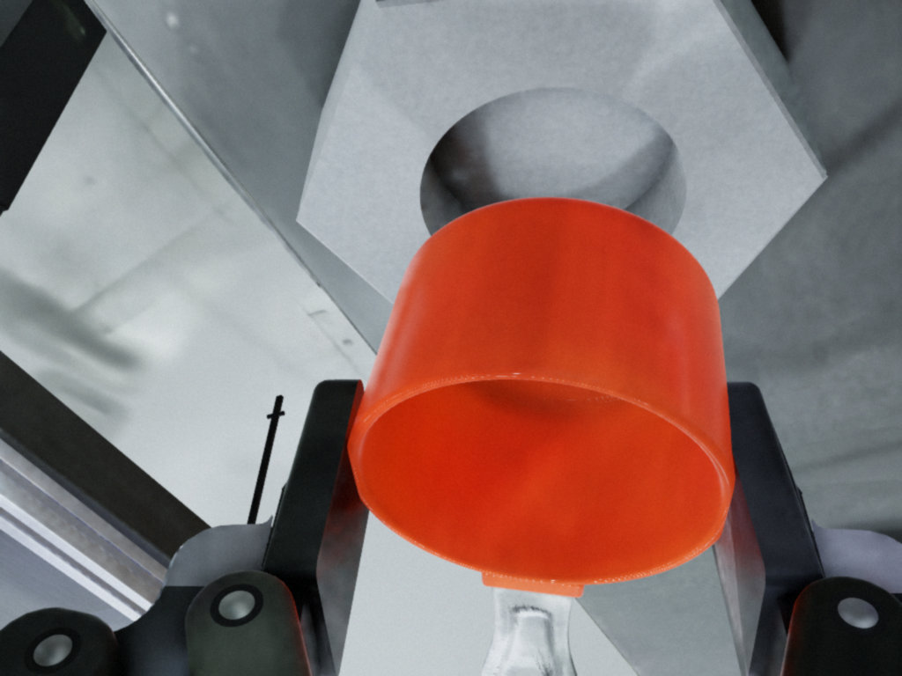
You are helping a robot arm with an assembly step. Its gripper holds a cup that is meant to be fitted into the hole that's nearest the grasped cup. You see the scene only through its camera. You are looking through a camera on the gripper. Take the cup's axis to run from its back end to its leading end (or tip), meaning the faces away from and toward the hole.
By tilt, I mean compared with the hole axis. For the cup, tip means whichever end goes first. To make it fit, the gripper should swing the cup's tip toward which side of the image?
Left
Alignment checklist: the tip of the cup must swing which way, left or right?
left
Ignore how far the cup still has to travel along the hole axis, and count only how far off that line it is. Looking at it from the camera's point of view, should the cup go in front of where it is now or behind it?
behind
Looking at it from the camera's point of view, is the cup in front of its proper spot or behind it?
front
